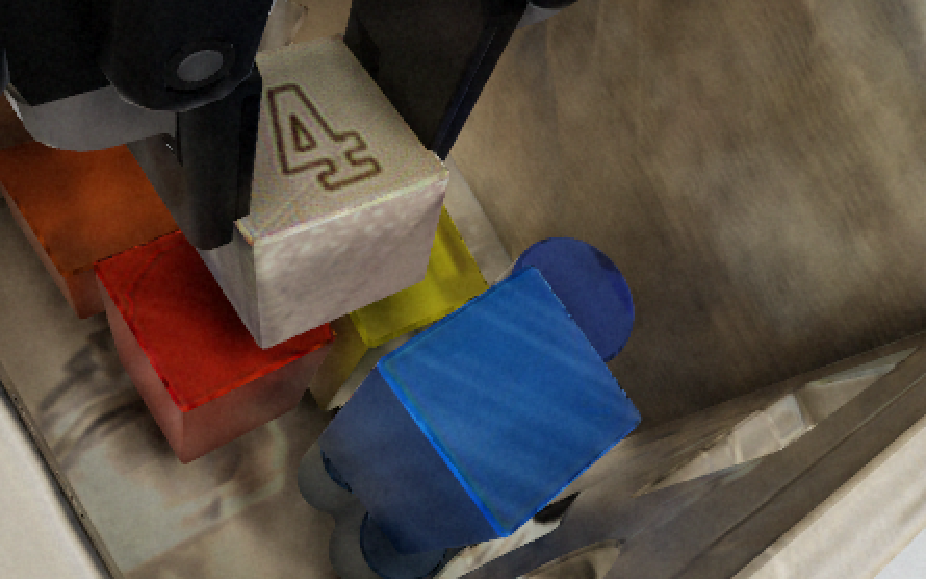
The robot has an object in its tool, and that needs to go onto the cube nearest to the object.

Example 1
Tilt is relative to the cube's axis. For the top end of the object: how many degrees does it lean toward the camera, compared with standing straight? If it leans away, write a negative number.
-11°
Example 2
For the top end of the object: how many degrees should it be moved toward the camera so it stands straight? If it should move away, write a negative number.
+11°
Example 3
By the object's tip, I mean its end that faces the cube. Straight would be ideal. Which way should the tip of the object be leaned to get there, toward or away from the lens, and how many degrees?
Away from the lens, 11°
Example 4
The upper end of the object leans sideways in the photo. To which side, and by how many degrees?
Left, 9°
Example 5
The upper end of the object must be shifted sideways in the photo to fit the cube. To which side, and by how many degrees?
Right, 9°
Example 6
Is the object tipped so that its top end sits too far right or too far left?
left
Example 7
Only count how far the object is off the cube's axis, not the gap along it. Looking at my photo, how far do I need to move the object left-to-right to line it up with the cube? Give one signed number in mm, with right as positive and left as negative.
-10 mm
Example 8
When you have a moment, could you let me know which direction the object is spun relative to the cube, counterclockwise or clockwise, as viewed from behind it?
Clockwise
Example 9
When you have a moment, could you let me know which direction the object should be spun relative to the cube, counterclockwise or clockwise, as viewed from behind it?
Counterclockwise
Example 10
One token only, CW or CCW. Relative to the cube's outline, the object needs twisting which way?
CCW
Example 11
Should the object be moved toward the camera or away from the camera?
toward the camera
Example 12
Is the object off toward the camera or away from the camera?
away from the camera
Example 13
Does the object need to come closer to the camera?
Yes.
